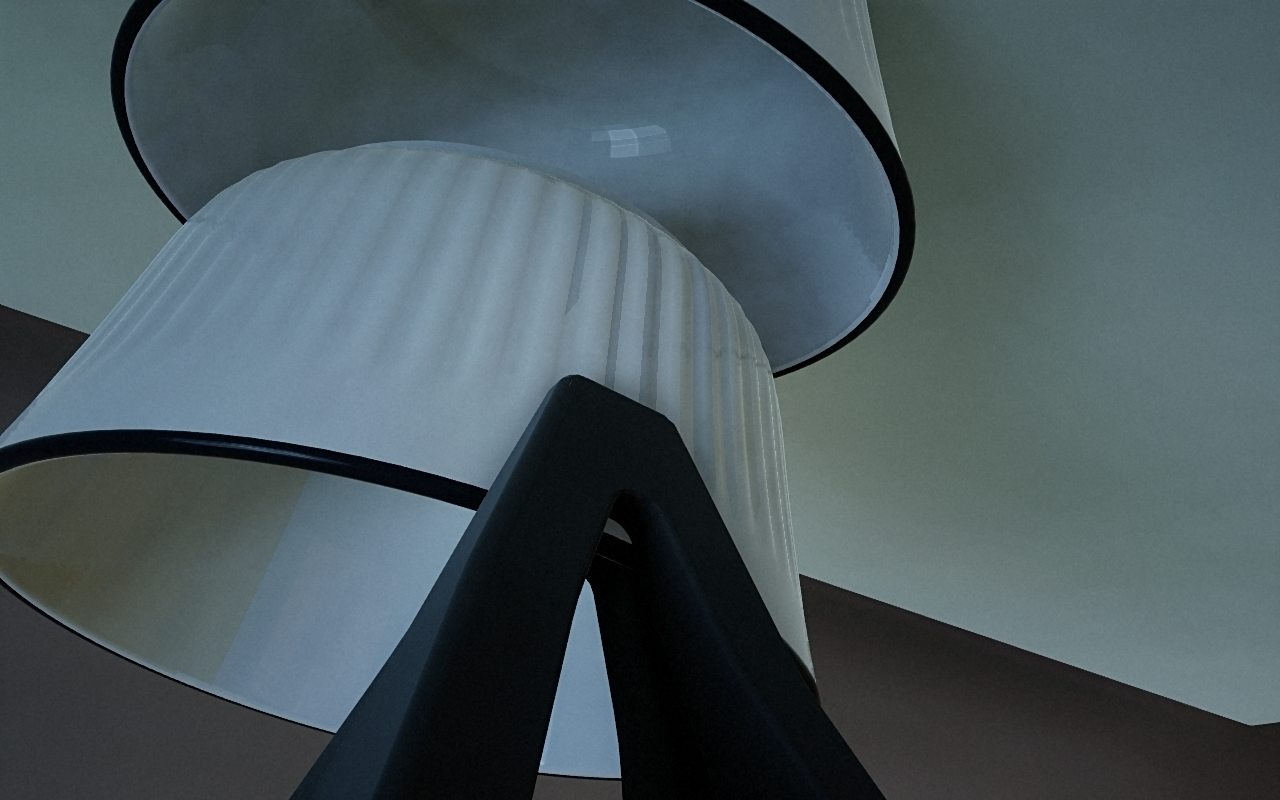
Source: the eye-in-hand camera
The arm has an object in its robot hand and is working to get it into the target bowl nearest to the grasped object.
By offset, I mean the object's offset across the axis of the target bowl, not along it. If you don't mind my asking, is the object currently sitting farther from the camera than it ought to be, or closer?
farther
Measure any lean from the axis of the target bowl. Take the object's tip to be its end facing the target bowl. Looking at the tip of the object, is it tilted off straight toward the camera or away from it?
Away
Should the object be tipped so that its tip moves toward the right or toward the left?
Its tip should move toward the left.
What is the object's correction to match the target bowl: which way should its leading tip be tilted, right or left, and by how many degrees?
Left, 2 degrees
